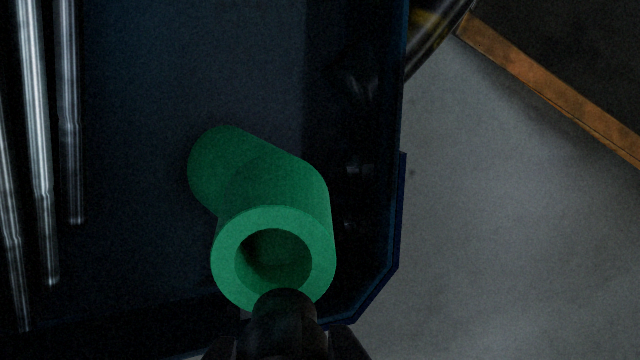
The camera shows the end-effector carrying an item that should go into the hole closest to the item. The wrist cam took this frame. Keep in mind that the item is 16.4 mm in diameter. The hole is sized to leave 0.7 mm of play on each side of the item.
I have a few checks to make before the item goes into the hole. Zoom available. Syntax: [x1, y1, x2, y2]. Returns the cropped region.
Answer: [160, 80, 440, 360]
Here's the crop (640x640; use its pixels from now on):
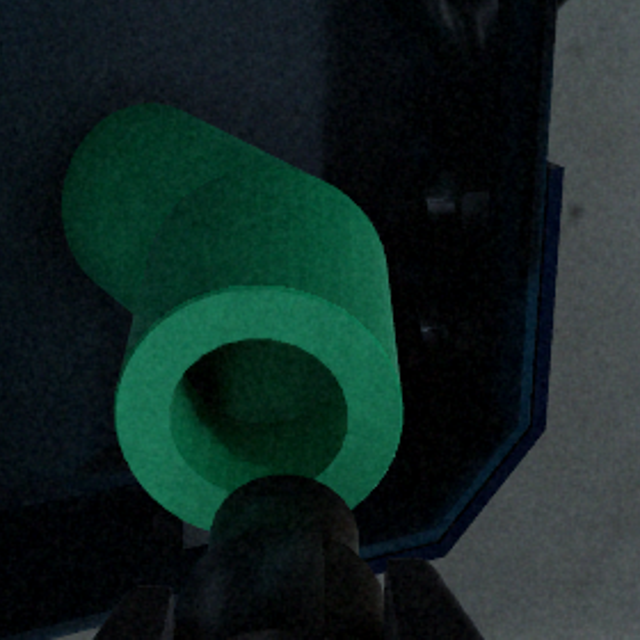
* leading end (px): (284, 534)
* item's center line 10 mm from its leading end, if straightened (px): (282, 606)
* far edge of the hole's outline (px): (255, 495)
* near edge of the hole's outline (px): (262, 338)
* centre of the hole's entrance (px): (258, 418)
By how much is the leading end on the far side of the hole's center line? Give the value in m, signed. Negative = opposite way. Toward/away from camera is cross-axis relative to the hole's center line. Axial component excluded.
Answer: -0.0025
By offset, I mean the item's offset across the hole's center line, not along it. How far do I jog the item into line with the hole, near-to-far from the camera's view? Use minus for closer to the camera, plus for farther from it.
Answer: +2.5 mm
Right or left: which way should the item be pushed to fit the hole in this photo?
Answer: It should be pushed to the left.
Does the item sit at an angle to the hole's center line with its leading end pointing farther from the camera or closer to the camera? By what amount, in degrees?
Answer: 1 deg farther
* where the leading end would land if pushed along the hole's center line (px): (288, 398)
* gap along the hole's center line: 0.0240 m
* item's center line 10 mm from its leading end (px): (281, 604)
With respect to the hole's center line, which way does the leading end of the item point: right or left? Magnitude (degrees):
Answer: 0 deg
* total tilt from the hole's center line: 1 deg
